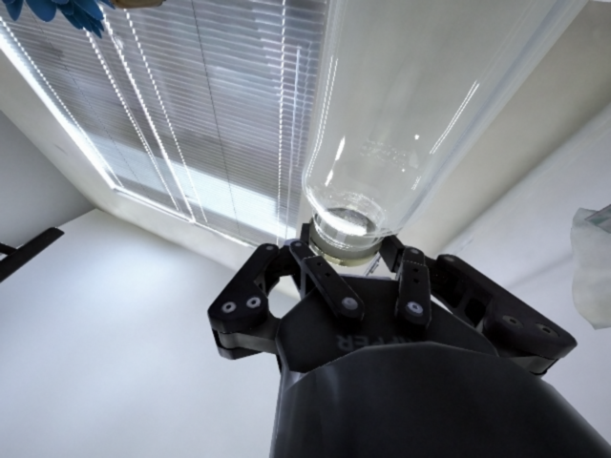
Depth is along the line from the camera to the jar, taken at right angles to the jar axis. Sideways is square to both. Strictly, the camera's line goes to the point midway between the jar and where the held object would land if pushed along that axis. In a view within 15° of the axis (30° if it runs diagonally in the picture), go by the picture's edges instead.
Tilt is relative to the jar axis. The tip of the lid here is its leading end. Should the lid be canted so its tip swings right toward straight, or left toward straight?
Right
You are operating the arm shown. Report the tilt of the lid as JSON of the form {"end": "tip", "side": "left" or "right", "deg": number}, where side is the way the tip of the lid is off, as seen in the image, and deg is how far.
{"end": "tip", "side": "left", "deg": 4}
